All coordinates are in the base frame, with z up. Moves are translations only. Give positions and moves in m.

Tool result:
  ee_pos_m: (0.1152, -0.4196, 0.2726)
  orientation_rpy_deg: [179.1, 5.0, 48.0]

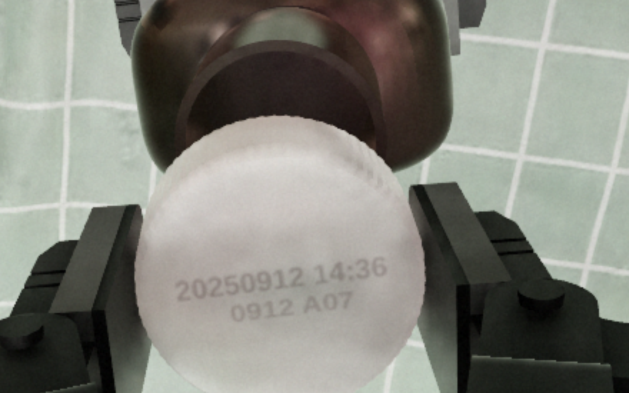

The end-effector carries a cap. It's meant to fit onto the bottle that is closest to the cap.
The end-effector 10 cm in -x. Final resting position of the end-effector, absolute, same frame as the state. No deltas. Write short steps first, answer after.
Now at (0.1152, -0.4196, 0.2726)
Move by (-0.1000, 0.0000, 0.0000)
x: 0.1152 - 0.1000 = 0.0152
y: -0.4196 + 0.0000 = -0.4196
z: 0.2726 + 0.0000 = 0.2726
So: (0.0152, -0.4196, 0.2726)
